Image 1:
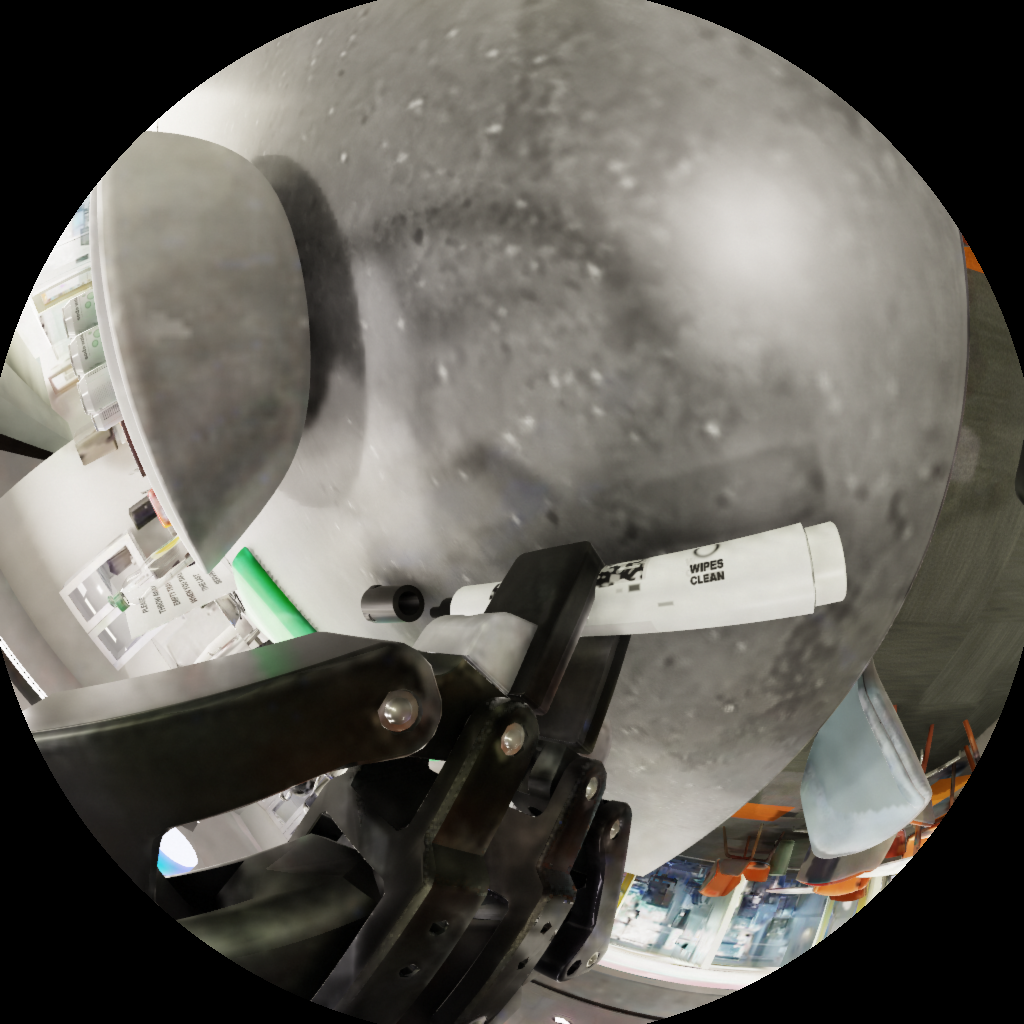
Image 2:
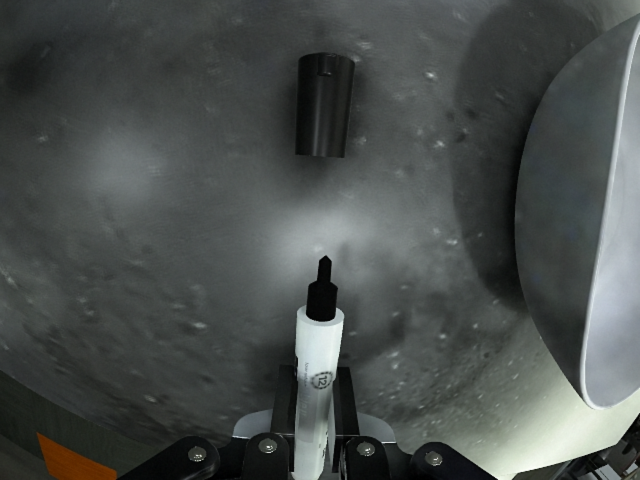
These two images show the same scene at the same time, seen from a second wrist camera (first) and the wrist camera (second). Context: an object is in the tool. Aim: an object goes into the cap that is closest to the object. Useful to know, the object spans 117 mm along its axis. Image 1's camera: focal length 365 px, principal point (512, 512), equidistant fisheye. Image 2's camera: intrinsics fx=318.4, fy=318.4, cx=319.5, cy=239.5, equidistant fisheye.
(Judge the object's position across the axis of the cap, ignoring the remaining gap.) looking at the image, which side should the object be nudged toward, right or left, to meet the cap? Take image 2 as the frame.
left
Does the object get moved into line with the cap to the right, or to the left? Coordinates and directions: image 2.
left
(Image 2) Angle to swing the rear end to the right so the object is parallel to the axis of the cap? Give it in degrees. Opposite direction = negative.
0
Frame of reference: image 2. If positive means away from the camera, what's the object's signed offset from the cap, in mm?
-8.8 mm
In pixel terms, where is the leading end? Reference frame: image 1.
(431, 612)
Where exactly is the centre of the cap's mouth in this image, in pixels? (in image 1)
(408, 603)
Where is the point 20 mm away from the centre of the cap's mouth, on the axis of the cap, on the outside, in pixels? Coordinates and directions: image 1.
(435, 602)
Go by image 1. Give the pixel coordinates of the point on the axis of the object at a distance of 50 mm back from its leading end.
(546, 606)
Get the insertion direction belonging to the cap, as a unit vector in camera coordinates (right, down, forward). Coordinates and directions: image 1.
[-0.73, 0.22, 0.65]
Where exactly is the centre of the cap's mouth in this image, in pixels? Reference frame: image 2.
(319, 156)
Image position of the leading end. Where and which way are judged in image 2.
(326, 254)
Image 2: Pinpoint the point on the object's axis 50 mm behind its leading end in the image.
(314, 379)
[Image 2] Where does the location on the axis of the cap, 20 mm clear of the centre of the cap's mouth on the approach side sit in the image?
(315, 217)
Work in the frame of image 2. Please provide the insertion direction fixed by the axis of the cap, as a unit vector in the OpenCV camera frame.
[0.07, -0.96, -0.26]
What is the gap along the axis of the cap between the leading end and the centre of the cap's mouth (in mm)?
29.9 mm
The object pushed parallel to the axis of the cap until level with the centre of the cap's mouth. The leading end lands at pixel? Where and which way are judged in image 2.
(333, 157)
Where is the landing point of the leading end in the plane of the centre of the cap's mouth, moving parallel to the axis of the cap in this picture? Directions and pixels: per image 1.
(390, 613)
